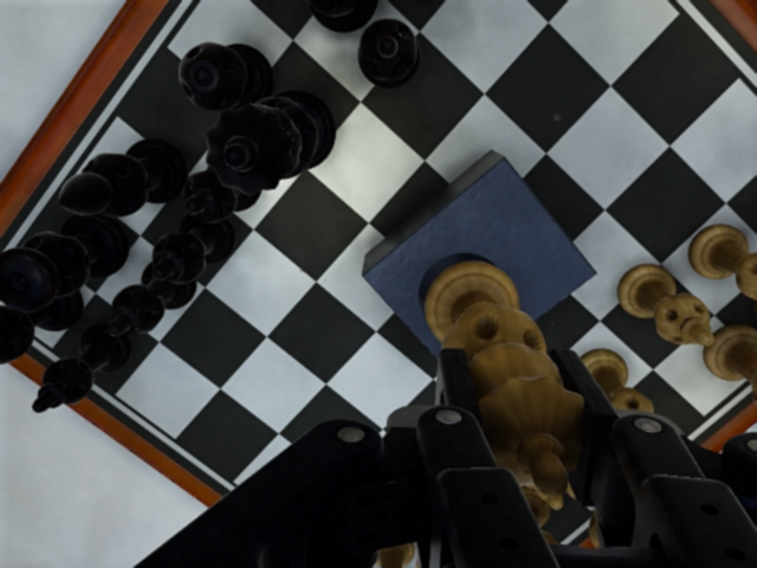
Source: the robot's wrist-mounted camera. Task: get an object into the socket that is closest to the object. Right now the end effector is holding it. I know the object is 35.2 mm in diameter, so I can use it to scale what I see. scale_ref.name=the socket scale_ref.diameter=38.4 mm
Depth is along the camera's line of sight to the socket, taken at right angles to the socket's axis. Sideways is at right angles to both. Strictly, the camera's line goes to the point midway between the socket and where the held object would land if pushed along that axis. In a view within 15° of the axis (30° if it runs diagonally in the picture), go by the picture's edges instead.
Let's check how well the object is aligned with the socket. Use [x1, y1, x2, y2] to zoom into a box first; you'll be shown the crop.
[260, 200, 600, 540]
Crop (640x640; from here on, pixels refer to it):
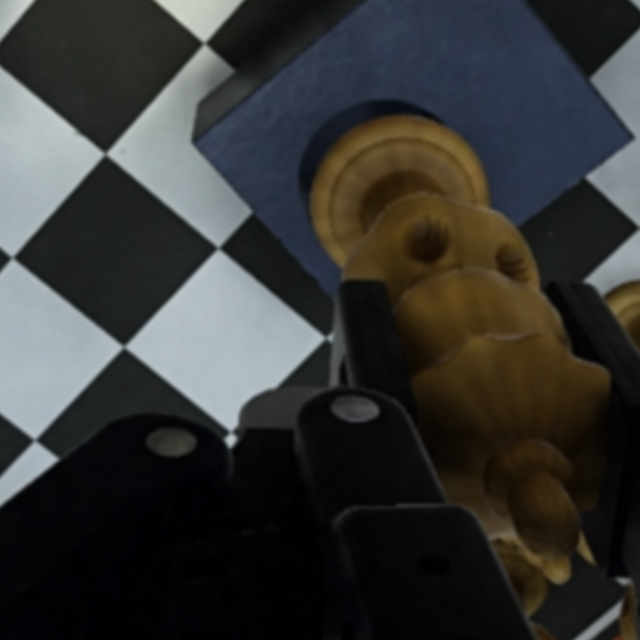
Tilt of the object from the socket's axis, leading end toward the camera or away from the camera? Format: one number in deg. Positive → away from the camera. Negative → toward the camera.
+1
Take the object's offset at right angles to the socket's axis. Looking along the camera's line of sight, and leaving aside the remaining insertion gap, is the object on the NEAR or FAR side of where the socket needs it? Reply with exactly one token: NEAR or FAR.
NEAR
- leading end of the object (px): x=397, y=198
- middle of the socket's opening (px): x=381, y=180
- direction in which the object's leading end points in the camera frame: [0.03, -0.26, 0.96]
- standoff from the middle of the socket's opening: 33 mm
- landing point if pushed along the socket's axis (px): x=379, y=151
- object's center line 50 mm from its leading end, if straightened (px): x=435, y=297
